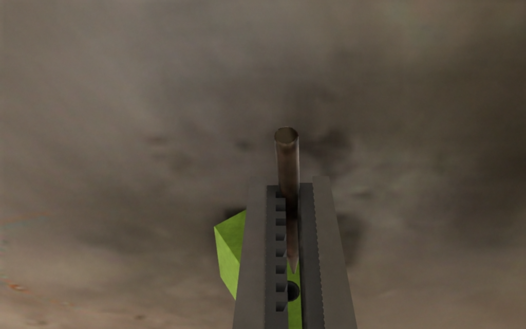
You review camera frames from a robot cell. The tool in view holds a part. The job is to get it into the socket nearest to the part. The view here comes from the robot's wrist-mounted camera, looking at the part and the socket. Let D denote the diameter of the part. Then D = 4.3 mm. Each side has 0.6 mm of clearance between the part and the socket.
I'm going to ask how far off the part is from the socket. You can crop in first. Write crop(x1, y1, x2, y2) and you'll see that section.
crop(200, 150, 360, 310)
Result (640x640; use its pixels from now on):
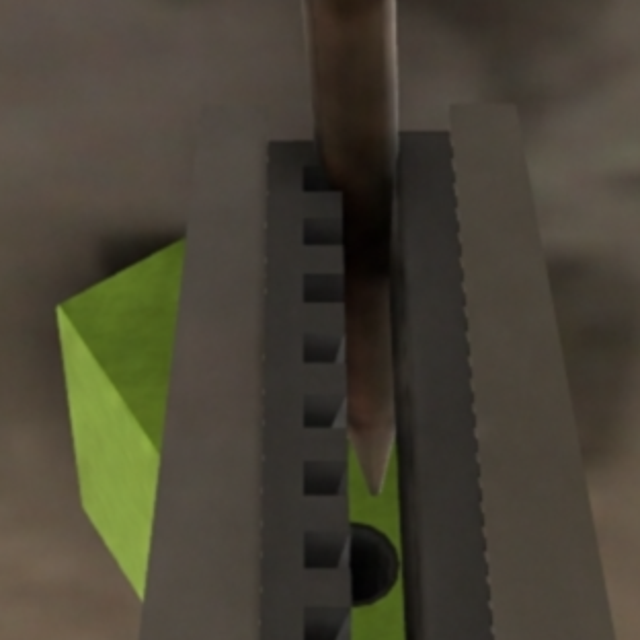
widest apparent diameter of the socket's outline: 81 px
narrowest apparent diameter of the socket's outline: 73 px
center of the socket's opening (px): (353, 564)

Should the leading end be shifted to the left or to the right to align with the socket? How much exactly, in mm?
left, 1 mm
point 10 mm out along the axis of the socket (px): (357, 493)
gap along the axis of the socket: 4 mm
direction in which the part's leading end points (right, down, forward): [0.07, 0.54, 0.84]
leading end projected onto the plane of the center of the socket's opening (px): (372, 518)

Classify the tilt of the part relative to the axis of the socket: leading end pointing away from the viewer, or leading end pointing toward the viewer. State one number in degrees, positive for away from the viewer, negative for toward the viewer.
7

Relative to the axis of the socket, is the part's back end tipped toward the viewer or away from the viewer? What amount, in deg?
toward, 7°
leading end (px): (374, 491)

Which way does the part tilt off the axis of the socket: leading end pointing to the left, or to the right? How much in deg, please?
right, 3°

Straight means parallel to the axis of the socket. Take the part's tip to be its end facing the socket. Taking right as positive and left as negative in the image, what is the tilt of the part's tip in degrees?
3°

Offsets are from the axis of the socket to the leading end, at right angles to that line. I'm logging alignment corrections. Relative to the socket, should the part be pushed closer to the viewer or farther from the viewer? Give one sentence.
It should be pushed closer to the viewer.

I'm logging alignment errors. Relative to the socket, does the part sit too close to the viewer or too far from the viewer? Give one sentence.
It sits too far from the viewer.
